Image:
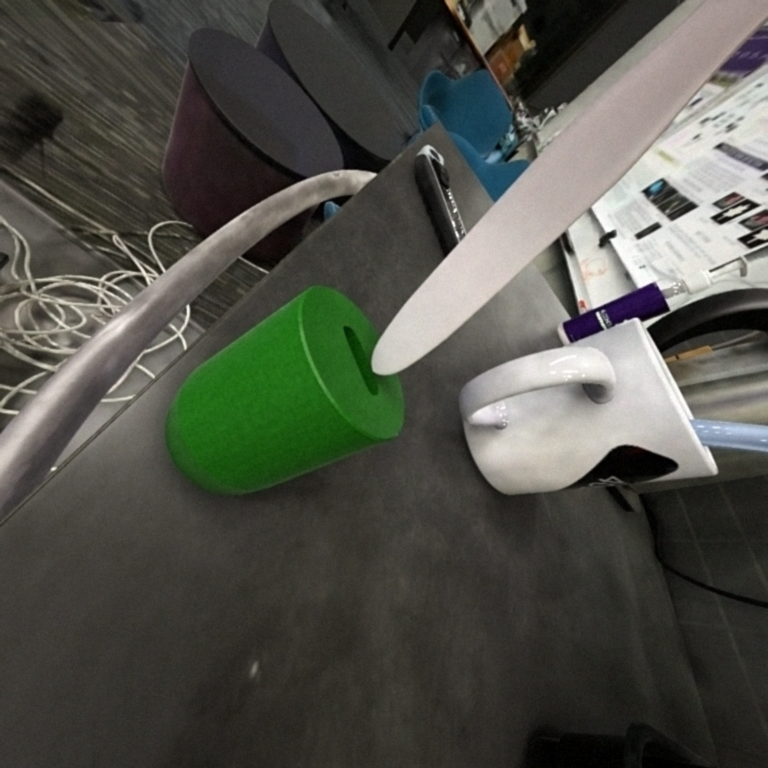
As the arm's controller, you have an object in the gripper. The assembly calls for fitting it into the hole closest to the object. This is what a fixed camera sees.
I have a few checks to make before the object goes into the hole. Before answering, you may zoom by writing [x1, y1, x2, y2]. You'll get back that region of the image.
[300, 180, 570, 450]
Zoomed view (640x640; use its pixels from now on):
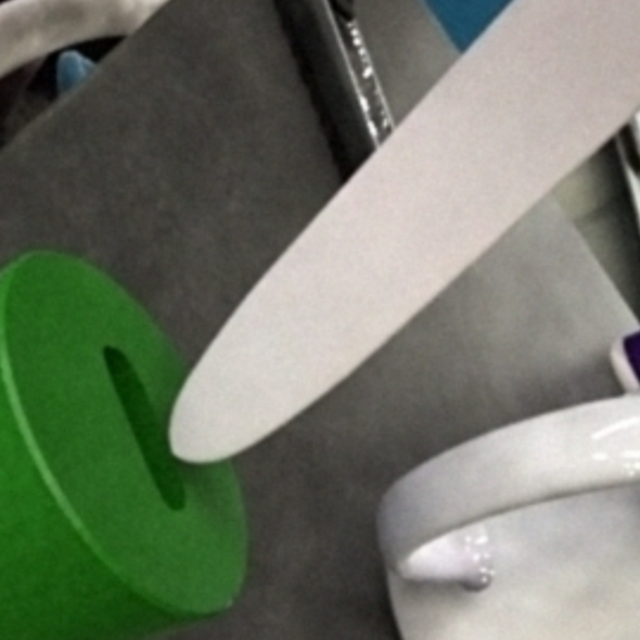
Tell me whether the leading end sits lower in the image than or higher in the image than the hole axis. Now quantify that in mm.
Lower, 4.2 mm
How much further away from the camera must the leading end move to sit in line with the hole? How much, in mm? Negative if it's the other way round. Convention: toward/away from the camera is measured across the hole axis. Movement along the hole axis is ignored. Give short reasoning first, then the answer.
Leading end at (177, 453), hole at (147, 427)
Gap along the axis ≈ 1.0 mm
Pushed straight in, it lands at (170, 456)
Its miss has a component of 6.9 px away from the camera
Scale that way ≈ 3.57 px/mm
Offset = 6.9 / 3.57 = 1.9 mm
Answer: -1.9
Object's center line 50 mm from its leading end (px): (545, 80)
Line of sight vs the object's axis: 68°
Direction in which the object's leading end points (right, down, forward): [-0.66, 0.64, 0.39]
